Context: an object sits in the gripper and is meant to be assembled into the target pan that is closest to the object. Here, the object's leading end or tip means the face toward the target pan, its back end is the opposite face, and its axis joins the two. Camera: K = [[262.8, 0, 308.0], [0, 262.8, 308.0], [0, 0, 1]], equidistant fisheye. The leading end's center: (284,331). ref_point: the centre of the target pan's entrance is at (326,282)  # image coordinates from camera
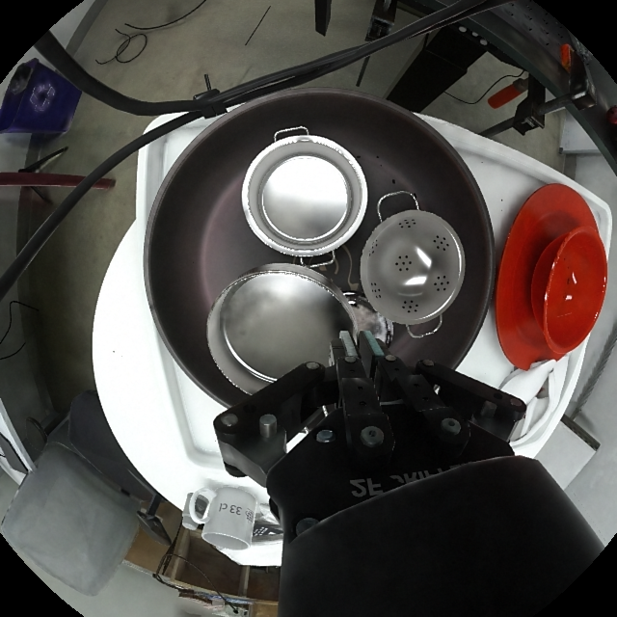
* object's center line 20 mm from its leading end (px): (279,346)
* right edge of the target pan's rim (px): (489,289)
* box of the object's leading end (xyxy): [220, 264, 353, 383]
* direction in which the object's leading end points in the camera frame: [0.07, -0.40, 0.91]
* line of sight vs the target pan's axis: 13°
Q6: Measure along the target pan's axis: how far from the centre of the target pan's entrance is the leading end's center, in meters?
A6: Unclear from nearly end-on: probably 0.0220 to 0.0420 m. A look from the side would settle it.
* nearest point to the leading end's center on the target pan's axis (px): (329,291)
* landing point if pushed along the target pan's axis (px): (287,317)
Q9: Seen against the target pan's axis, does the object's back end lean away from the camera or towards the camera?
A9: away
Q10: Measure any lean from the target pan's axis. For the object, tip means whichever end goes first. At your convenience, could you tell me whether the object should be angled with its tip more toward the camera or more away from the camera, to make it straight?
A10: Away
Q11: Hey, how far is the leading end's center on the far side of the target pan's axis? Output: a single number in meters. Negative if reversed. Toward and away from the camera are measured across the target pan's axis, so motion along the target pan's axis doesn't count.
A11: 0.0287
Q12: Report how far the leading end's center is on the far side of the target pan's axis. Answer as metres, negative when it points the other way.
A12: 0.0287
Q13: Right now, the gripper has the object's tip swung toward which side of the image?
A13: Right
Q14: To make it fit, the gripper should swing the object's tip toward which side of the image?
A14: Left
